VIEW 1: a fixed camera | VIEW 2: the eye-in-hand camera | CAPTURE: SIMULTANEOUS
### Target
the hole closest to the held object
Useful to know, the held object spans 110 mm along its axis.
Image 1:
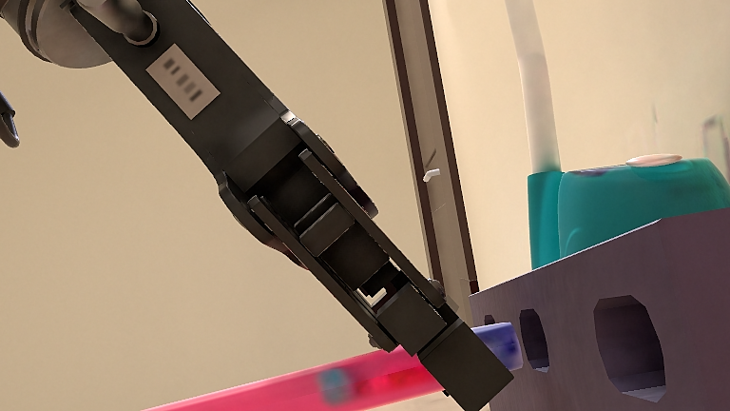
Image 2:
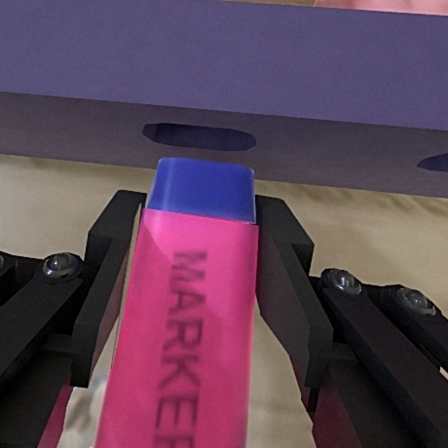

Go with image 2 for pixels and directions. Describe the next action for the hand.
Tilt the held object's back end 3.1 degrees towards the camera, pivoting on its leading end. Move the held object 3 mm left. Then guide it straight in.
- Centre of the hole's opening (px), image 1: (533, 339)
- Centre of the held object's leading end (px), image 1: (511, 344)
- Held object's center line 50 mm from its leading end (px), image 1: (337, 383)
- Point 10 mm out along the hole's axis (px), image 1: (498, 345)
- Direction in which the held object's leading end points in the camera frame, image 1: [0.98, -0.22, 0.00]
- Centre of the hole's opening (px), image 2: (198, 138)
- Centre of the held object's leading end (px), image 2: (206, 166)
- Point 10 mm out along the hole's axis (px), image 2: (194, 178)
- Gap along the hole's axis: 7 mm
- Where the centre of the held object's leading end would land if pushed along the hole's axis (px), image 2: (208, 139)
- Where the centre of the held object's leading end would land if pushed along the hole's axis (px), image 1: (535, 340)
